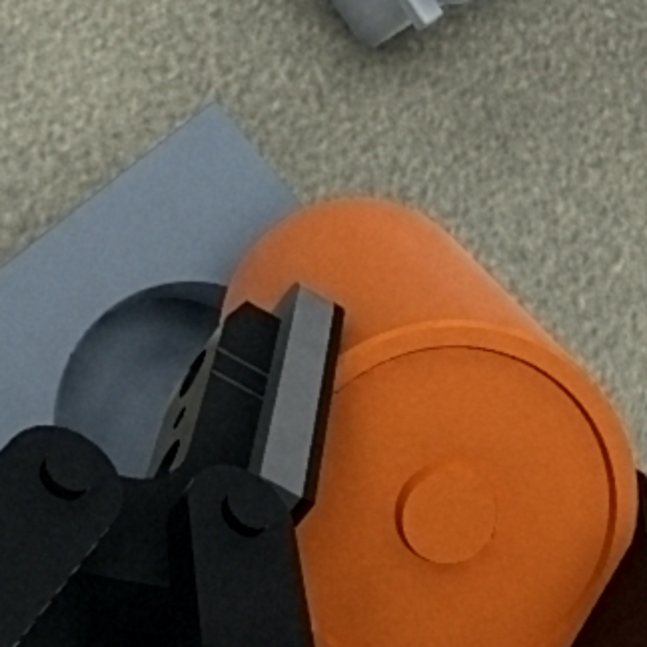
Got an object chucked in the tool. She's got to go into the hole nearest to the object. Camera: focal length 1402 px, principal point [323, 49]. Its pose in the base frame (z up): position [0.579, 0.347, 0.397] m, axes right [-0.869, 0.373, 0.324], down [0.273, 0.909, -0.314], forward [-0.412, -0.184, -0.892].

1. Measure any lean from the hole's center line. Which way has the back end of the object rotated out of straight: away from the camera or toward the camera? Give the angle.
Toward the camera, 19°
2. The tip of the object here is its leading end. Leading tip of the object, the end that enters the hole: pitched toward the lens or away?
Away
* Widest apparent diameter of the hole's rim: 282 px
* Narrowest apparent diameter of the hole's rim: 265 px
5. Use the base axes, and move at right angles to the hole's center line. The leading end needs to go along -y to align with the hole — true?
No
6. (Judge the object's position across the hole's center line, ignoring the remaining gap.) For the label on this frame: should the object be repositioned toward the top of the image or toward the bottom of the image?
Bottom
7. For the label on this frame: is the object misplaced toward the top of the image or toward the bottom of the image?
Top
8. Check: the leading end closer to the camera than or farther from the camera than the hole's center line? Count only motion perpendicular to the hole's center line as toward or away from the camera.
Farther
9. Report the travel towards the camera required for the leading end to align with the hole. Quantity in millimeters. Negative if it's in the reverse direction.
+25
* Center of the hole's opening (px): [192, 418]
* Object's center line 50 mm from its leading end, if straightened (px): [471, 285]
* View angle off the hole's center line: 14°
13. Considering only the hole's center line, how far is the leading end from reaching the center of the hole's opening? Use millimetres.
Hard to tell when looking along the axis: roughly 27 to 56 mm. A side view would settle it.
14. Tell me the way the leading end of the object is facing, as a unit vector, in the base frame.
[-0.32, -0.30, -0.90]
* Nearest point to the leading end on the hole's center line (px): [238, 403]
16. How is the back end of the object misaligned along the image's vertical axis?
Tilted down
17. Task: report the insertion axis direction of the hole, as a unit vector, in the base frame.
[0.00, 0.00, -1.00]
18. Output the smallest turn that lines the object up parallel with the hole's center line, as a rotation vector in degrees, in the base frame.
[18, -19, 0]
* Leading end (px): [354, 331]
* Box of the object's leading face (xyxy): [219, 198, 486, 463]
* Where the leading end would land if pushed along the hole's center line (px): [298, 353]
